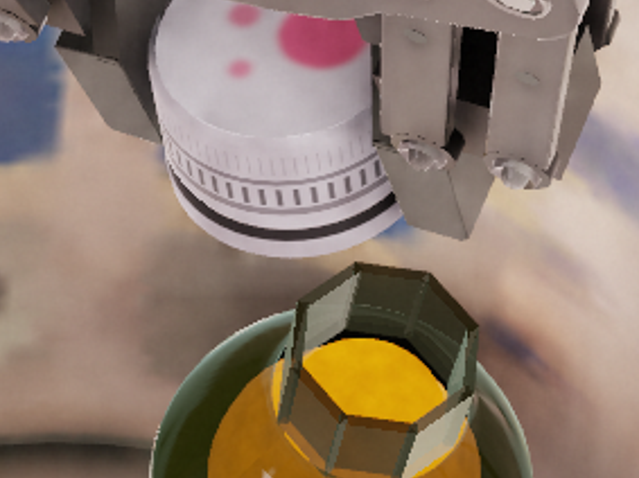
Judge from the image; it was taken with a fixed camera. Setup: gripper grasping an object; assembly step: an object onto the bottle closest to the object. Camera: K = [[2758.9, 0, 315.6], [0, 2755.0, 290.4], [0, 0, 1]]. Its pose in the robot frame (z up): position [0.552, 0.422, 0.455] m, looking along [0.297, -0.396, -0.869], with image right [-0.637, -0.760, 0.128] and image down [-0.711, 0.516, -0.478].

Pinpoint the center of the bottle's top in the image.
[385, 345]
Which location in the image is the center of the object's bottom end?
[302, 150]
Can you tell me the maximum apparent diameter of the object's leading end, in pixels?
269 px
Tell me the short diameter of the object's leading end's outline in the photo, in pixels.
207 px
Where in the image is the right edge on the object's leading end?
[433, 166]
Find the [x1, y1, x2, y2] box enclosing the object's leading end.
[168, 49, 436, 257]
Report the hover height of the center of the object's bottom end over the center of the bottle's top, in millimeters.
34.6 mm
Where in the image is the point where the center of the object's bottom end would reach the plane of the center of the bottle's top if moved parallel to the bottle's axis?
[266, 302]
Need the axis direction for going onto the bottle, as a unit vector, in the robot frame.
[0.00, 0.00, -1.00]
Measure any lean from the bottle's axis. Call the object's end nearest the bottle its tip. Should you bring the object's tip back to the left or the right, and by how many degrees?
The left, 14°
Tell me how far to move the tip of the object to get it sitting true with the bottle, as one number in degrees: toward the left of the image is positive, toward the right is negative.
14°
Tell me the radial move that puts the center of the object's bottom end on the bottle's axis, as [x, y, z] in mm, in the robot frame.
[-13.0, -7.8, 0.0]
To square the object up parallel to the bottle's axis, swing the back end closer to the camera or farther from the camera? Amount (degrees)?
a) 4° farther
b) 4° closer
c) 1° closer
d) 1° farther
b
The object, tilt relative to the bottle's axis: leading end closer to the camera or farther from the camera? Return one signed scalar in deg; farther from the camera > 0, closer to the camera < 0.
-4
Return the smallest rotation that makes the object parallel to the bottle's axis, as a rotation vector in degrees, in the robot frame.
[5, -14, 0]
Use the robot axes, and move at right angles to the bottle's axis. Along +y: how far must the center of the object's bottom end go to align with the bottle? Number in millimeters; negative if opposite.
-7.8
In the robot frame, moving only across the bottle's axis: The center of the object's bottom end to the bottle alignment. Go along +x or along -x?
-x
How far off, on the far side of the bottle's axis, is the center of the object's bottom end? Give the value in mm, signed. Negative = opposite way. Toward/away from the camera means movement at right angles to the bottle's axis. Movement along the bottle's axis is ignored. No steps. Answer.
1.4
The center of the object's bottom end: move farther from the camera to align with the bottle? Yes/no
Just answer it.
No
